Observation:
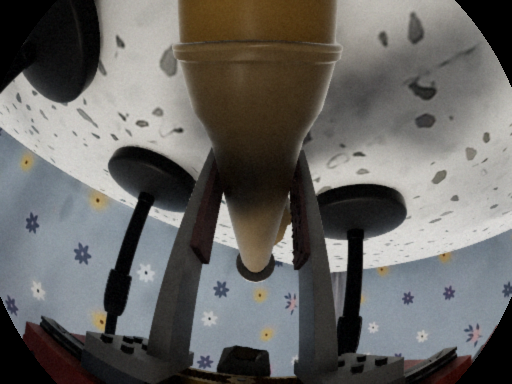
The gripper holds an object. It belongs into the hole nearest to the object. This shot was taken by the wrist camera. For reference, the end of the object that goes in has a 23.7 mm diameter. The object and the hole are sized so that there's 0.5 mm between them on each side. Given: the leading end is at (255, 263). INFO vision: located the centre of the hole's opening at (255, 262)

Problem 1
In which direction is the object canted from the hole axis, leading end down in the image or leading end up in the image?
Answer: Down
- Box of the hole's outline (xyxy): [244, 252, 266, 273]
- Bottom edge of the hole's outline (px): (255, 273)
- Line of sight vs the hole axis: 9°
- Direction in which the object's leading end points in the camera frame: [-0.01, 0.63, 0.78]
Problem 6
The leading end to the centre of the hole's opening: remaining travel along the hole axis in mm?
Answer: Unclear from nearly end-on: roughly 0 to 5 mm. A side view would settle it.
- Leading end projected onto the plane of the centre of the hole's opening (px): (255, 263)
